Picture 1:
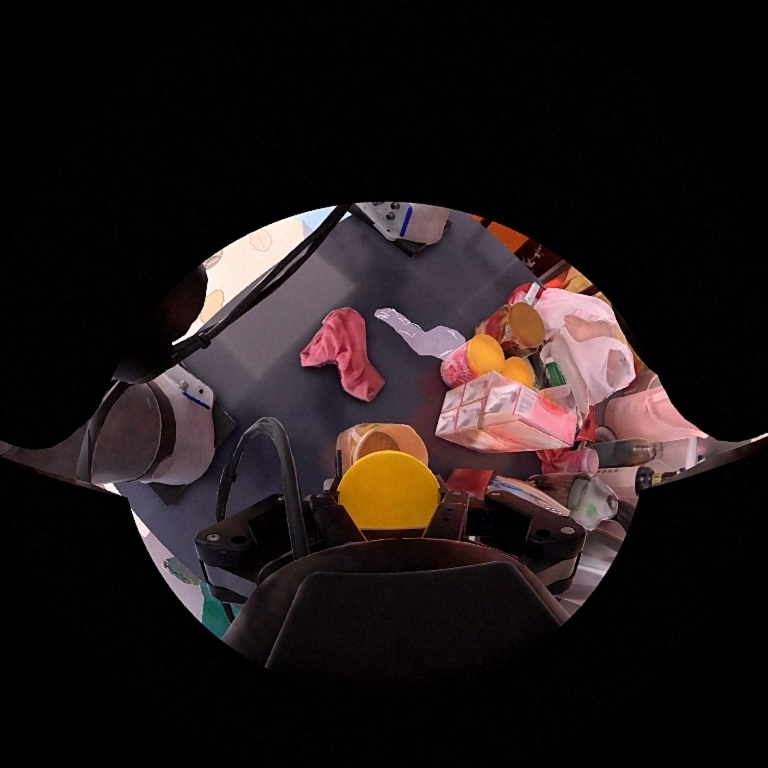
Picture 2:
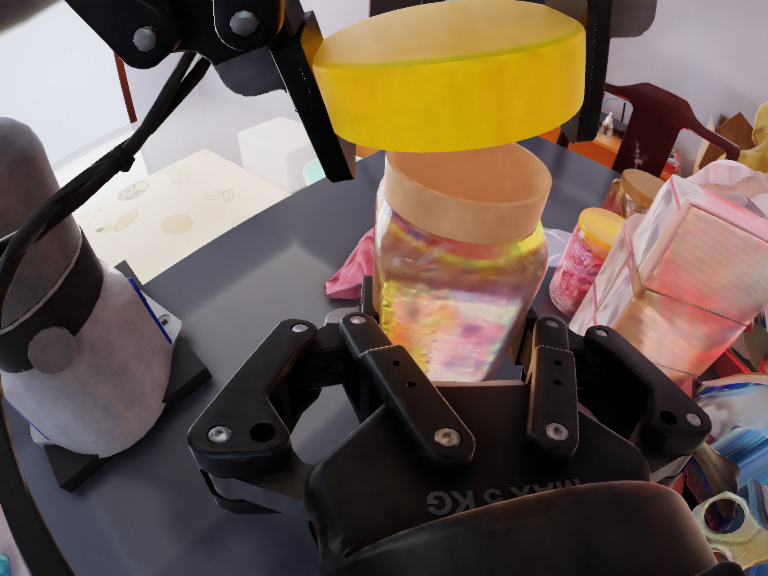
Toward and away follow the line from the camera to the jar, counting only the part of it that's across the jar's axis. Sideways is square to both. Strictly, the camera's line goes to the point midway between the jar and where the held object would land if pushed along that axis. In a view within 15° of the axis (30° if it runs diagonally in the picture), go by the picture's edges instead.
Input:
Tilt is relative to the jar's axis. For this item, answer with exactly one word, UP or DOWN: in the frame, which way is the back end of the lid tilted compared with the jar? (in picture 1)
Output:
DOWN

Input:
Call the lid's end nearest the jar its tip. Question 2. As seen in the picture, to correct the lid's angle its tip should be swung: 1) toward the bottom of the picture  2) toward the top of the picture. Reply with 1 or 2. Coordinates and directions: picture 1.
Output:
1

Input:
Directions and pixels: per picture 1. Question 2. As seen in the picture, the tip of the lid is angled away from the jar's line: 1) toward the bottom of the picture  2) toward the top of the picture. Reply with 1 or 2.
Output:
2

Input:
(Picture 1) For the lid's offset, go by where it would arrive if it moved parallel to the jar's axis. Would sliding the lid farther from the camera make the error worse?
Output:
No

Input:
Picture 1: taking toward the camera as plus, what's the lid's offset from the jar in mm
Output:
+5.7 mm

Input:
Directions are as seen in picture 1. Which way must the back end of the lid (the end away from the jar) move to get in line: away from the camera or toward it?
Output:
Away from the camera

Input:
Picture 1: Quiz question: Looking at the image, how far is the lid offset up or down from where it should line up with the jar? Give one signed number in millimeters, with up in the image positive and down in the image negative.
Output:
-24.7 mm
